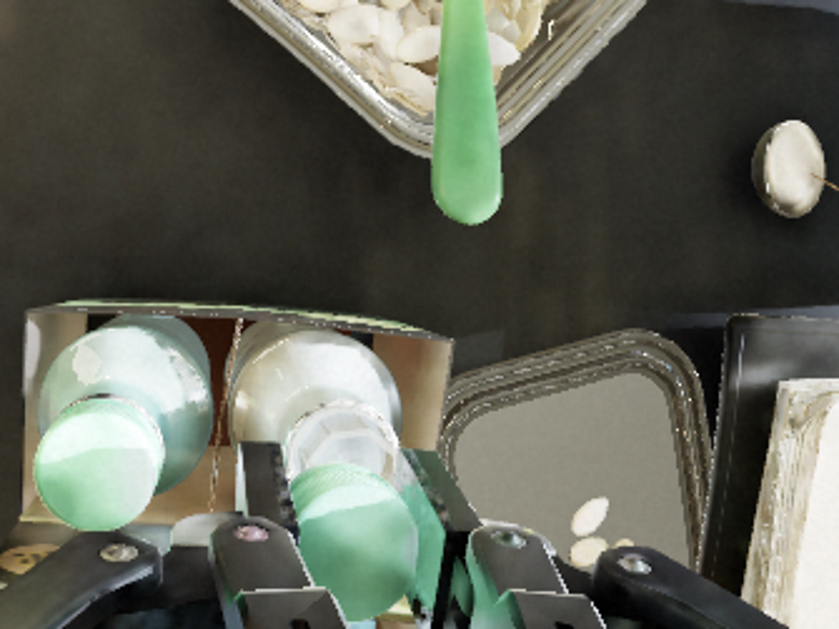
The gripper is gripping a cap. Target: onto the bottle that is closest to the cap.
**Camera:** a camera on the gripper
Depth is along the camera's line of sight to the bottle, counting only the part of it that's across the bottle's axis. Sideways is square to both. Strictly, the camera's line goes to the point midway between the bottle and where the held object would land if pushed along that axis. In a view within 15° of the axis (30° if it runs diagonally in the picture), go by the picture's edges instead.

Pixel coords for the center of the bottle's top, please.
(354, 477)

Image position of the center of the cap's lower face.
(334, 526)

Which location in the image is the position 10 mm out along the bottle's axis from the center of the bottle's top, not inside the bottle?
(362, 489)

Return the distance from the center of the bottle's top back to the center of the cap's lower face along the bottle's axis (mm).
16.2

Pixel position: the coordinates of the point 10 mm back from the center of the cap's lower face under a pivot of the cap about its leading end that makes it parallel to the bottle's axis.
(341, 543)

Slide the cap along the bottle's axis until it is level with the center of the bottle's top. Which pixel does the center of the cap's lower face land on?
(323, 503)

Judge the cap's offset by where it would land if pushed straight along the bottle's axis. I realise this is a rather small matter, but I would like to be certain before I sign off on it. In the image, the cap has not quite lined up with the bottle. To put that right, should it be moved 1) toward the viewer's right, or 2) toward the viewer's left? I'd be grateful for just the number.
1

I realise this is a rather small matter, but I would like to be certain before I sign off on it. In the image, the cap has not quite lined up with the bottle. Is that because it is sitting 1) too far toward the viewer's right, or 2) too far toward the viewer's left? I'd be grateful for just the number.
2

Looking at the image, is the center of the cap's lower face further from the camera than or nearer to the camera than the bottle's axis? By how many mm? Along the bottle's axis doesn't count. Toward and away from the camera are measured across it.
1.8 mm further

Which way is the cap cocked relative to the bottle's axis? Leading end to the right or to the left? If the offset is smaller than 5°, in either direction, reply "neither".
neither
